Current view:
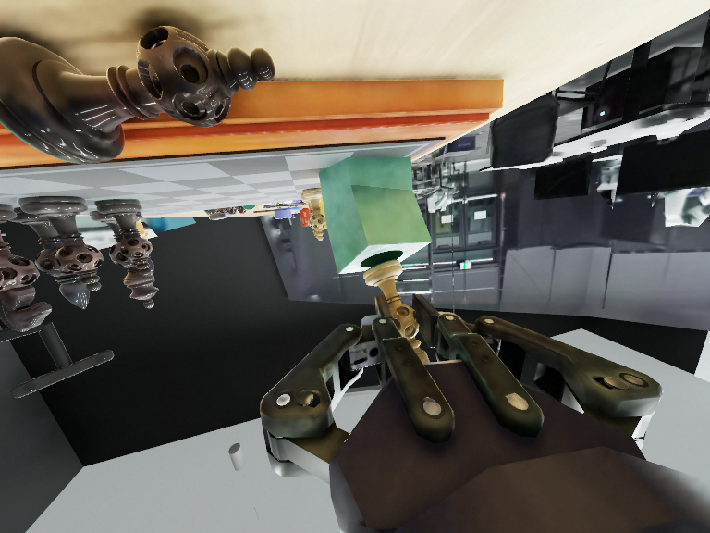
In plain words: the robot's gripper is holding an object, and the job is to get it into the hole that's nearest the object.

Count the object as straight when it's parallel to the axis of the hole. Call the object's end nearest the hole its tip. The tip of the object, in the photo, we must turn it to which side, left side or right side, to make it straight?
right

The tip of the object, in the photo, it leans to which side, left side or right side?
left

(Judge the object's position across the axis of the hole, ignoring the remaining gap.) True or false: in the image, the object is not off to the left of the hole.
False

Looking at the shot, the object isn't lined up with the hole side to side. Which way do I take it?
Right

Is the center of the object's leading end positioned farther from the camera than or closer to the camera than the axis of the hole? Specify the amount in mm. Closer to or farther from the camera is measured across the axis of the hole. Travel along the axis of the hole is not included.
Unclear from this view: somewhere between 2.0 mm closer and 10.0 mm farther. A closer look or another angle would help.
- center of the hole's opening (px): (381, 259)
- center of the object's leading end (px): (380, 267)
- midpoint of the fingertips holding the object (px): (398, 305)
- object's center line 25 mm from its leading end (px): (392, 297)
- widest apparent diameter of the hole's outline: 45 px
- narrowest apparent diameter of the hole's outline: 12 px
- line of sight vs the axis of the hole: 74°
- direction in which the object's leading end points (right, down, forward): [-0.32, -0.91, 0.26]
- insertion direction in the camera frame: [-0.25, -0.93, 0.28]
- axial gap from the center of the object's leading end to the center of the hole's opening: 4.4 mm
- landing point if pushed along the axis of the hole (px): (379, 262)
